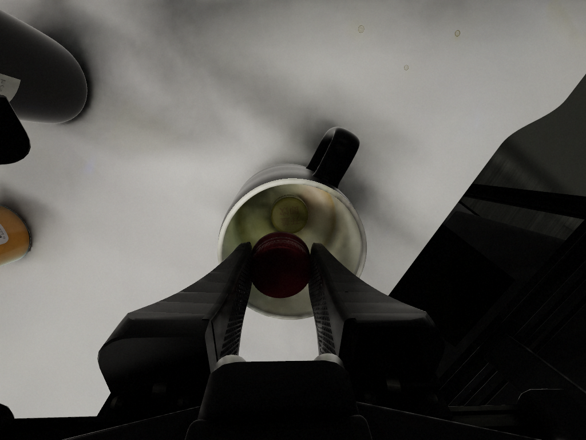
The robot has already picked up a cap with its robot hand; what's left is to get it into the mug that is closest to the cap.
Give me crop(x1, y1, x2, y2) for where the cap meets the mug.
crop(140, 130, 440, 430)
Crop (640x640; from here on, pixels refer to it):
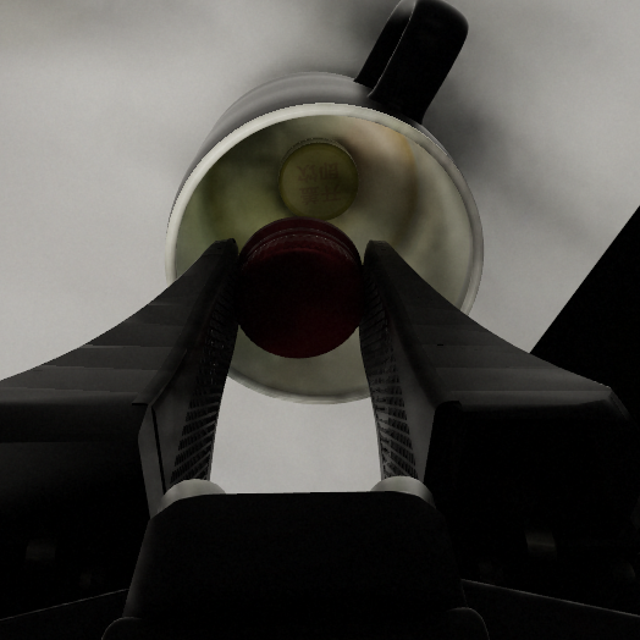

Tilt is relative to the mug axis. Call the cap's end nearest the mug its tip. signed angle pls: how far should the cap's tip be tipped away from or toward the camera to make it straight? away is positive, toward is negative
+4.6°

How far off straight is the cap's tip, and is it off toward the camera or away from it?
4.6°, toward the camera
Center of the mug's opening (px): x=327, y=266
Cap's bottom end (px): x=299, y=275
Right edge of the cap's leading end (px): x=362, y=269
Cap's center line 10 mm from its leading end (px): x=299, y=296
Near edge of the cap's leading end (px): x=293, y=216
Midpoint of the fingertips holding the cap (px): x=300, y=272
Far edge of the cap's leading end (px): x=304, y=329
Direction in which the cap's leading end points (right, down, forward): [-0.06, -0.32, 0.95]

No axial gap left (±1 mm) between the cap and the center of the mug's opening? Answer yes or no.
No
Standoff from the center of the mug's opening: 0.51 cm
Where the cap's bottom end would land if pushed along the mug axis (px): x=299, y=267
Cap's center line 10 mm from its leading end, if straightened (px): x=299, y=293
